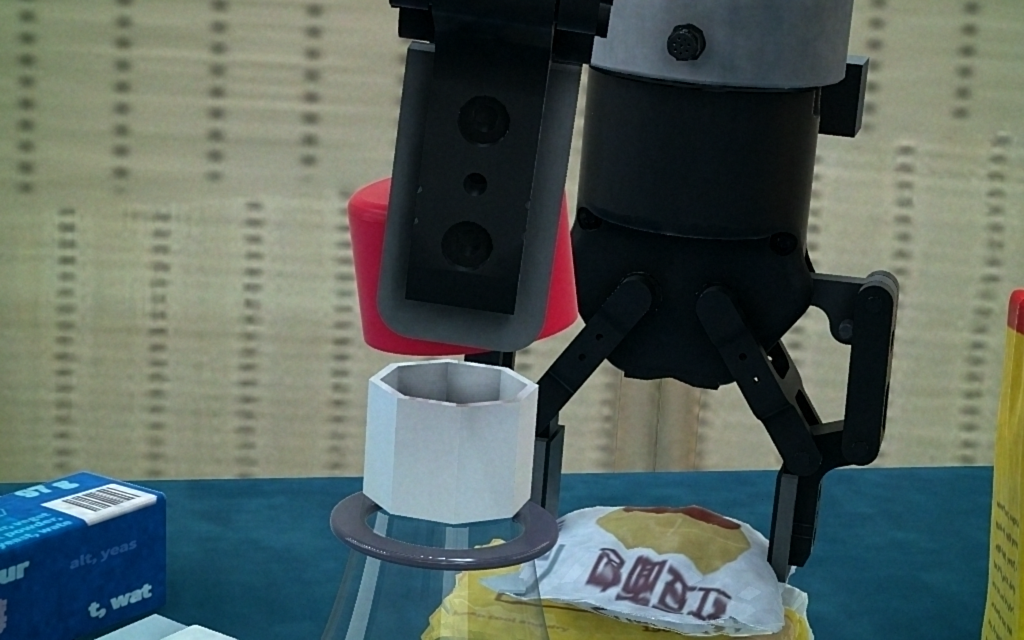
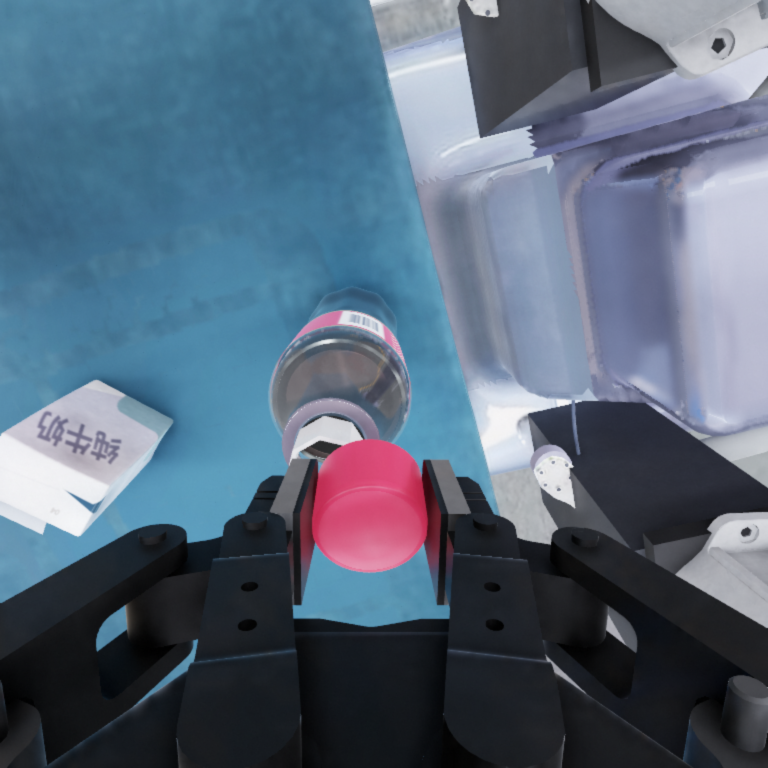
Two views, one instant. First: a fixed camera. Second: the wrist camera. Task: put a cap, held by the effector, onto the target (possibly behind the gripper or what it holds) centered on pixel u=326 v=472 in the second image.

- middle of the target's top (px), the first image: (453, 382)
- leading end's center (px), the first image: (470, 324)
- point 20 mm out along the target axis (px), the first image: (462, 249)
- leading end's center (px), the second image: (369, 483)
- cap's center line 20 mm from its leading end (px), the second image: (370, 531)
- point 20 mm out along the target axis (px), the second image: (319, 504)
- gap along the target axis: 12 mm
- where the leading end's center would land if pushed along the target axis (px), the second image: (370, 465)
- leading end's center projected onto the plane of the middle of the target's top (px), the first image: (465, 410)
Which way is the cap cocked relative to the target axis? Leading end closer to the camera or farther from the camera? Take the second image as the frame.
closer
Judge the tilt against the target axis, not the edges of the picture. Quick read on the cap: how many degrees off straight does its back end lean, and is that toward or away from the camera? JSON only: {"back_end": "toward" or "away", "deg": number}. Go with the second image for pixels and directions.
{"back_end": "away", "deg": 10}
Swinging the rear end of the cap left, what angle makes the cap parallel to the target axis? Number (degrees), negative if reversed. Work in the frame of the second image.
2
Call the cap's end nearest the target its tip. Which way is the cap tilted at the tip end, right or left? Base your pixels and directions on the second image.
Left
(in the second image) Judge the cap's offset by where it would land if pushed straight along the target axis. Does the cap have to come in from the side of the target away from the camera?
No
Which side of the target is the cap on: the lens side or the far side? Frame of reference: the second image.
the lens side
